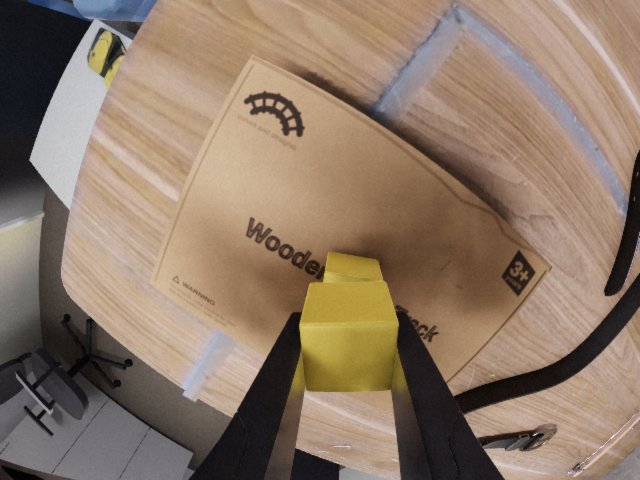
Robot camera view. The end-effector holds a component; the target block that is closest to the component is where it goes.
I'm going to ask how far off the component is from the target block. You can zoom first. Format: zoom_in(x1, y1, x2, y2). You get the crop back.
zoom_in(250, 200, 460, 410)
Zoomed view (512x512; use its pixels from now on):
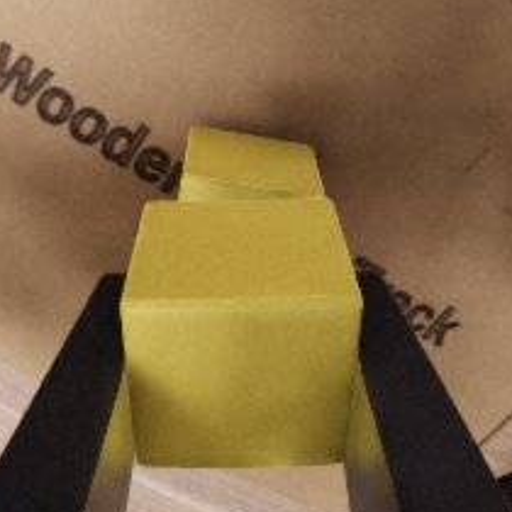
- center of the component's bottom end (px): (239, 278)
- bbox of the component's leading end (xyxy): [144, 195, 332, 349]
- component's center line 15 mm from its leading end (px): (240, 341)
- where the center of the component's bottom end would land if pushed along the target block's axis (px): (238, 202)
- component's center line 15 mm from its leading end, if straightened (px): (239, 342)

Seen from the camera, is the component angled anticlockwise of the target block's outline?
Yes

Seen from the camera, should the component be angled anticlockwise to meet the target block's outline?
No

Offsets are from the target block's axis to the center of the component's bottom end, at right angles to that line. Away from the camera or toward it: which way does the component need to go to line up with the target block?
away
